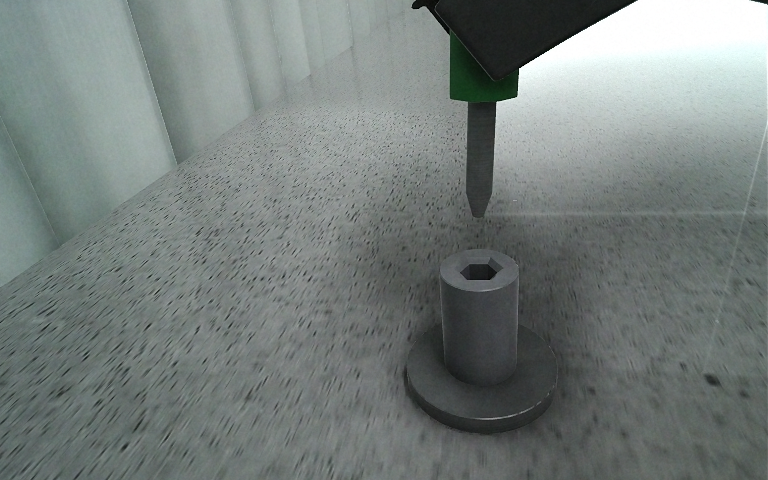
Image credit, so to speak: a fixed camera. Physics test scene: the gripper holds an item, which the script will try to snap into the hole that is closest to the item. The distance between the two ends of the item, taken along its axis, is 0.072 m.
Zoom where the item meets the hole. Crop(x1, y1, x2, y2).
crop(370, 100, 630, 360)
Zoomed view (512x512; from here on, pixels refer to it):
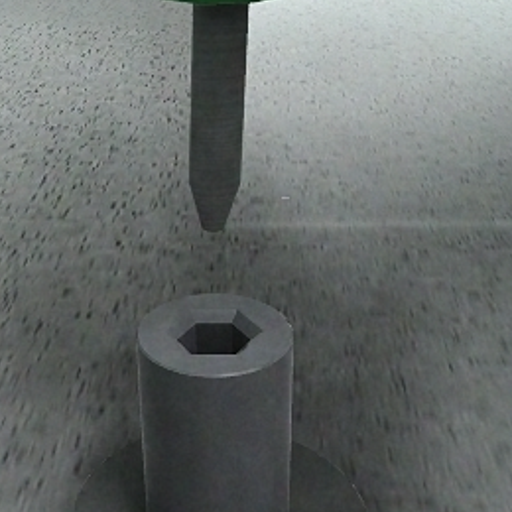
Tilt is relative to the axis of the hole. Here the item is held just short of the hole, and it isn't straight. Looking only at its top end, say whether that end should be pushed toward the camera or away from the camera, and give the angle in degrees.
Toward the camera, 4°
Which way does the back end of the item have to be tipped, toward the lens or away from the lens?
Toward the lens
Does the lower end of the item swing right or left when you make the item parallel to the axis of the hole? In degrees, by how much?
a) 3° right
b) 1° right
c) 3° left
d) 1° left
a
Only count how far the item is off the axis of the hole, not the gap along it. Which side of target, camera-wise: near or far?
Far.
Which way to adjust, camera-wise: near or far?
Near.
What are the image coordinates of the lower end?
(212, 228)
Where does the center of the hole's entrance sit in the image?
(213, 331)
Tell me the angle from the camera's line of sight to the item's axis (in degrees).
67°
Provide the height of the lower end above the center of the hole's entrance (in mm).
14.4 mm
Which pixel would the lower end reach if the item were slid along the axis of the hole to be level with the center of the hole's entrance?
(214, 317)
